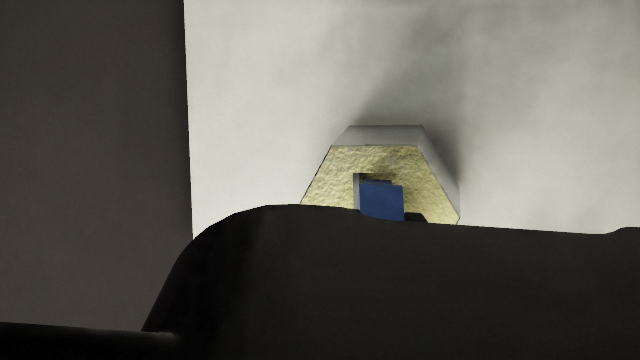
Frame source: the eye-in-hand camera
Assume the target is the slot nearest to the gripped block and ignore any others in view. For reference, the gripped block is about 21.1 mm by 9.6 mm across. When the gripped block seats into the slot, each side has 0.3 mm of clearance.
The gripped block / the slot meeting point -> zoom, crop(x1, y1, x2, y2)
crop(280, 110, 450, 280)
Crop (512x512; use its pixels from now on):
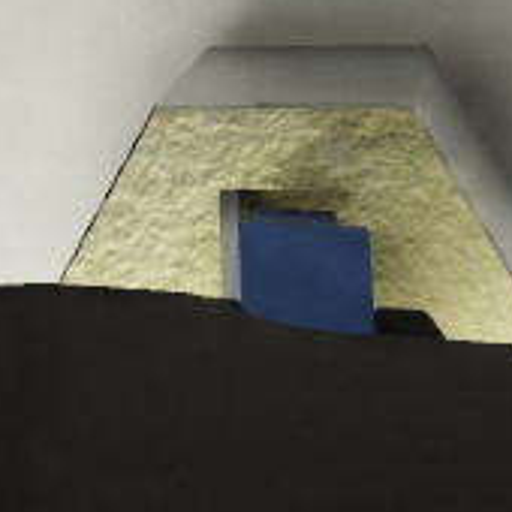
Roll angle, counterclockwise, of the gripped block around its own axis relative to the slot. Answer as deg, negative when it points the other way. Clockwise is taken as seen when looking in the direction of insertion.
-5
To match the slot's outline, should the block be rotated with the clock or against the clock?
against
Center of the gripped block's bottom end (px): (285, 321)
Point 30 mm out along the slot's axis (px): (243, 434)
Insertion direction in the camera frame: [0.16, -0.21, 0.96]
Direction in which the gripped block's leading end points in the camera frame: [0.02, -0.25, 0.97]
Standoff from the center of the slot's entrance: 1.7 mm
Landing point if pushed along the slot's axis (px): (287, 315)
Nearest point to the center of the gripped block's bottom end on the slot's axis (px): (283, 328)
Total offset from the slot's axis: 0.6 mm
